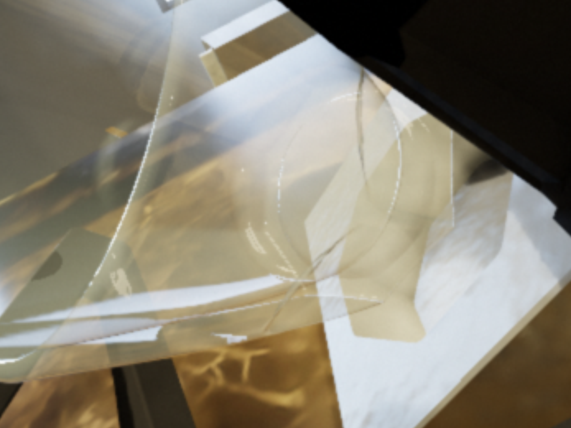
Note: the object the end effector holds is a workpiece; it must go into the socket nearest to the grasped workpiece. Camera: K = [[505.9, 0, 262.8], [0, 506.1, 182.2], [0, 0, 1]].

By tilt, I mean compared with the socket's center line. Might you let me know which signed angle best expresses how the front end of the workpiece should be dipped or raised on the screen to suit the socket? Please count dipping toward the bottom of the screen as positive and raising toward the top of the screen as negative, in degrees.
+5°
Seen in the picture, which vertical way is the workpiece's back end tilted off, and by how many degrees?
Down, 5°
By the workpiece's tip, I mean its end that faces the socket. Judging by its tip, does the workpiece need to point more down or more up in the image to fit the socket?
down
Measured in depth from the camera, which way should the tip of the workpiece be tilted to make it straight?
Toward the camera
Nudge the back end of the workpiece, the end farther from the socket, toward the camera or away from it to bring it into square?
Away from it
